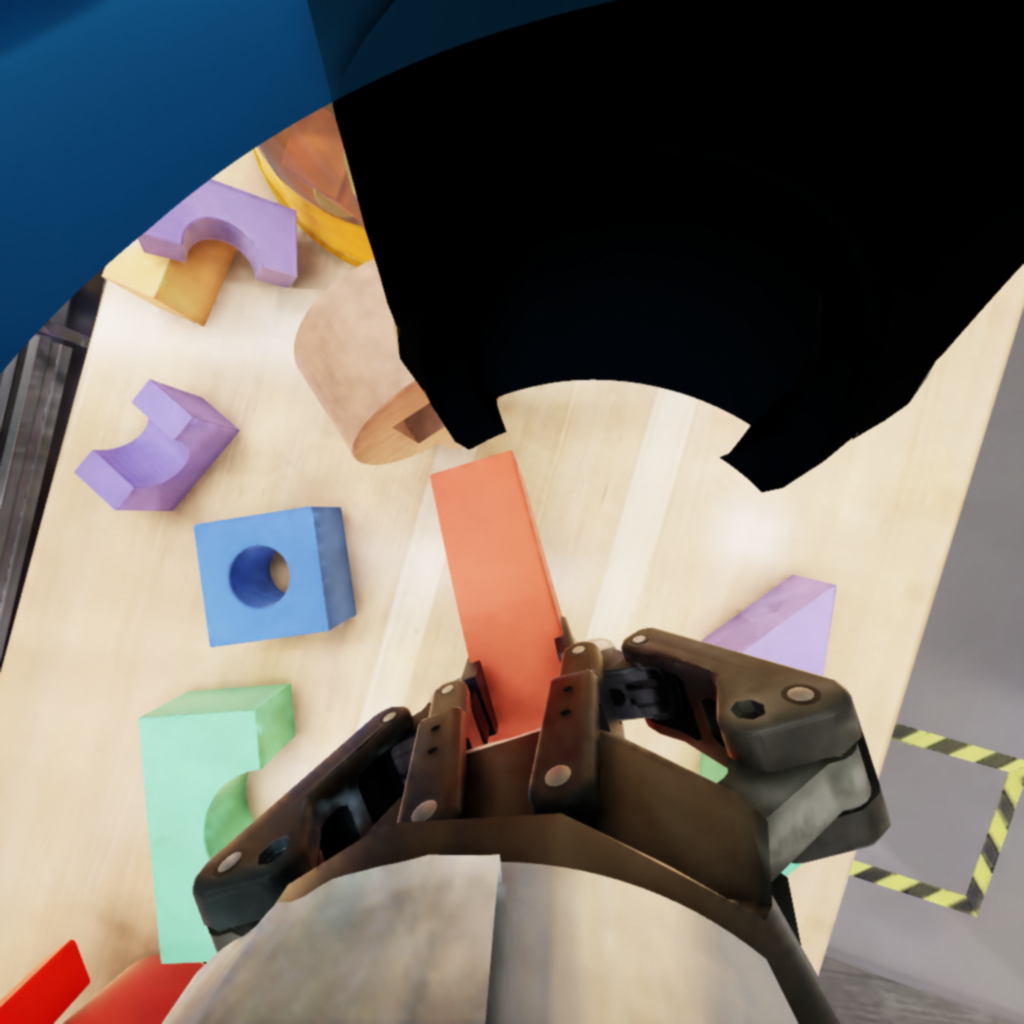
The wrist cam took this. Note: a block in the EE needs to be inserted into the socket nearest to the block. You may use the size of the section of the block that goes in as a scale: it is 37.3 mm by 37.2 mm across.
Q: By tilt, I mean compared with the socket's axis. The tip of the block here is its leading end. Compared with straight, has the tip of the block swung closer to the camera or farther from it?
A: farther
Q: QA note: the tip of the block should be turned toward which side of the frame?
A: Left
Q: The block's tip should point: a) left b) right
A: a
